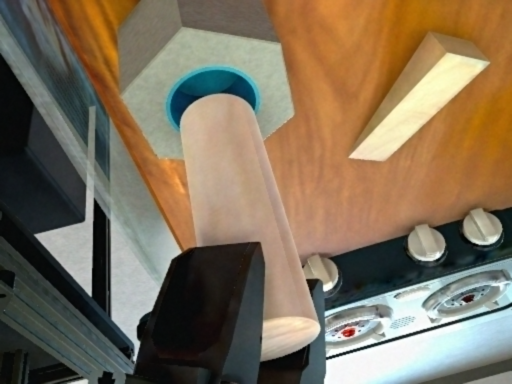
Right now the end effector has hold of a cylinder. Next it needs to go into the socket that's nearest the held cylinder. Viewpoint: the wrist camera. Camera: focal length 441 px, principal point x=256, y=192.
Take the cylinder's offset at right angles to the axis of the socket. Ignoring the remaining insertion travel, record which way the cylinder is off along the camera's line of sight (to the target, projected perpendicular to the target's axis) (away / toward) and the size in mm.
Away, 3.9 mm
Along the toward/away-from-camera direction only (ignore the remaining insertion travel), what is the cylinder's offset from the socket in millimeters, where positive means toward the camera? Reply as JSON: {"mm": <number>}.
{"mm": -3.9}
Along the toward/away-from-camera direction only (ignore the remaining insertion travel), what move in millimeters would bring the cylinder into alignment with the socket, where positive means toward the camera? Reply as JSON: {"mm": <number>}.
{"mm": 3.9}
